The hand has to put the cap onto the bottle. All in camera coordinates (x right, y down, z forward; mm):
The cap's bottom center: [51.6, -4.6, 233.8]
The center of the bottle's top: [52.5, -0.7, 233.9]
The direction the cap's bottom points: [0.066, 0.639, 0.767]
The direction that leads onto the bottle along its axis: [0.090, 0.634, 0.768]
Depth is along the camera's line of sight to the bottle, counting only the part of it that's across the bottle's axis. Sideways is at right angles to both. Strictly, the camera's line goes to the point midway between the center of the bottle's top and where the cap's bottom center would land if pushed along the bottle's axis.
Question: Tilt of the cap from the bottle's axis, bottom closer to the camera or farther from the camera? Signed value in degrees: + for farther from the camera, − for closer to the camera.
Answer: -1

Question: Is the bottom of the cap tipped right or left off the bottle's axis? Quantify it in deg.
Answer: 1 degree left

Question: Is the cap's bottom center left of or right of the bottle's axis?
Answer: Left

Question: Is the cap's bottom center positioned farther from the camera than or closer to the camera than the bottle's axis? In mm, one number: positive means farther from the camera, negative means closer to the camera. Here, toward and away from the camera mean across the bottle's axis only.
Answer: 2.7
